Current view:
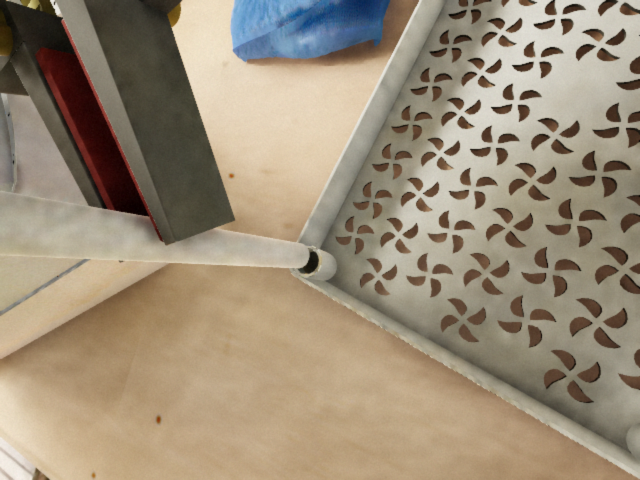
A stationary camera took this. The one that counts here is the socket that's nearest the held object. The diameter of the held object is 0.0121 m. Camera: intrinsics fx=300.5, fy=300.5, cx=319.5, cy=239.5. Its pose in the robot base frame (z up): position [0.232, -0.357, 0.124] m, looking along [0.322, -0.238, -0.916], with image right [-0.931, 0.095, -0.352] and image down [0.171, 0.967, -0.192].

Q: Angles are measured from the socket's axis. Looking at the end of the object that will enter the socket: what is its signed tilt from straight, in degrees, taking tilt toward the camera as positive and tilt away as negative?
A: 7.0°
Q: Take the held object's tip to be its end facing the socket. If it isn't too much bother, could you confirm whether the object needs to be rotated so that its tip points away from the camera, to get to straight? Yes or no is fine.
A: Yes
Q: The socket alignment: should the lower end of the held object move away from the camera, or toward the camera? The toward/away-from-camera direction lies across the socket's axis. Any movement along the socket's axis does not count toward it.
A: Toward
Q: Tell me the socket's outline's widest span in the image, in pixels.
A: 25 px
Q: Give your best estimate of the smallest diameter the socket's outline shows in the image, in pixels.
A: 22 px
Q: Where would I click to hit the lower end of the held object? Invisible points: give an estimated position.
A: [299, 255]
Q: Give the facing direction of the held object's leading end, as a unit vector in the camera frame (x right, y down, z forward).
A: [0.49, 0.11, 0.86]
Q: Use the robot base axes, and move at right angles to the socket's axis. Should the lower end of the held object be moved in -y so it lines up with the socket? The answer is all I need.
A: No
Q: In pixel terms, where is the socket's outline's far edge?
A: [295, 257]
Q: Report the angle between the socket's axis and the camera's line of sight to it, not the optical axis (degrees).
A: 24.4°
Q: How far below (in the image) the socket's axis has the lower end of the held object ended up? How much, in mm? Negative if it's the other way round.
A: -1.4
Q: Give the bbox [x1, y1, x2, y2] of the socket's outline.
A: [295, 248, 318, 273]
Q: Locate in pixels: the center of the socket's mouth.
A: [306, 261]
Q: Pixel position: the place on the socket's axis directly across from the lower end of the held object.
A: [303, 260]
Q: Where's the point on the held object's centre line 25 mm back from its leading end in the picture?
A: [265, 252]
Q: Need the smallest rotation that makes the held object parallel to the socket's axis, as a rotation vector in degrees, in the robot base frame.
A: [3, -9, 0]
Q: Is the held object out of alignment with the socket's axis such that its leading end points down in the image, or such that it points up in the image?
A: Up
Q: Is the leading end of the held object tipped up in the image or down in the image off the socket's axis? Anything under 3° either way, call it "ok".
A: Up
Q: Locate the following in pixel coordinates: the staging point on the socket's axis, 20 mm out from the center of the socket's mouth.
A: [288, 255]
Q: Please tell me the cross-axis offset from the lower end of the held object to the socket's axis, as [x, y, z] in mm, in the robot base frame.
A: [-2.3, 2.6, 0.0]
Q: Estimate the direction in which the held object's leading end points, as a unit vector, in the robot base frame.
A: [-0.16, -0.06, -0.99]
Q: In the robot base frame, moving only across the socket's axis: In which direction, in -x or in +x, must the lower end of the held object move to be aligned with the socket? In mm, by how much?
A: -x, 2.3 mm
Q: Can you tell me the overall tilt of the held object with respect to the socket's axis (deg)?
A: 9.9°
